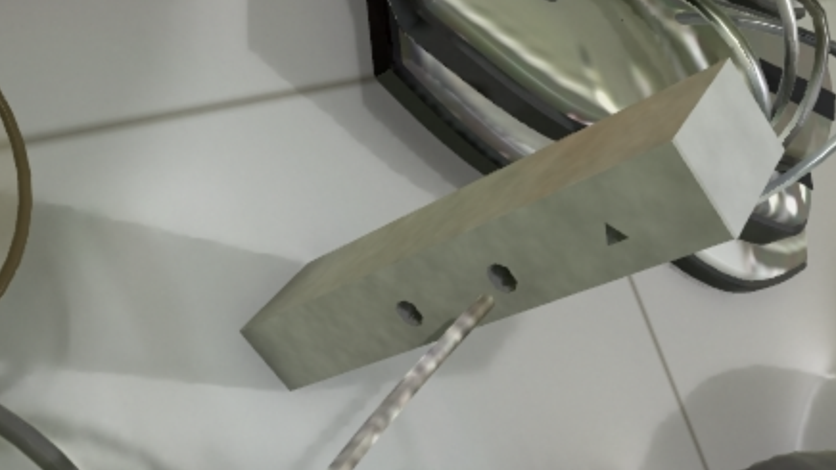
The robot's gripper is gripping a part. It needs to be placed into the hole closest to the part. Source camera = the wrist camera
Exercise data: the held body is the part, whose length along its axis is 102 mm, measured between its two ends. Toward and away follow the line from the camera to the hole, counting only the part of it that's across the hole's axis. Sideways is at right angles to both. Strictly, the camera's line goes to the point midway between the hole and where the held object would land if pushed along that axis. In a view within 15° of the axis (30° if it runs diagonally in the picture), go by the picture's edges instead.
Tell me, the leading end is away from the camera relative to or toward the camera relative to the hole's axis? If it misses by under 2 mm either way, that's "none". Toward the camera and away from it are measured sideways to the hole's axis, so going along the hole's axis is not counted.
Toward

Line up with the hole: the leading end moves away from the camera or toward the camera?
Away

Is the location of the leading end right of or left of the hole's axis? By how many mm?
0.5 mm right

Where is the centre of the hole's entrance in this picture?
(501, 278)

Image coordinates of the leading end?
(487, 299)

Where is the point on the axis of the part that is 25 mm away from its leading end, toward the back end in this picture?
(429, 375)

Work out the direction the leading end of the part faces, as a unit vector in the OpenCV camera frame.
[0.45, -0.60, 0.66]

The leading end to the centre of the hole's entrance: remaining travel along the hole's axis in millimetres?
10.0 mm

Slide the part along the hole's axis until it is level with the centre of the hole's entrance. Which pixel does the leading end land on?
(508, 273)

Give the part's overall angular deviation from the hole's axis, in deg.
1
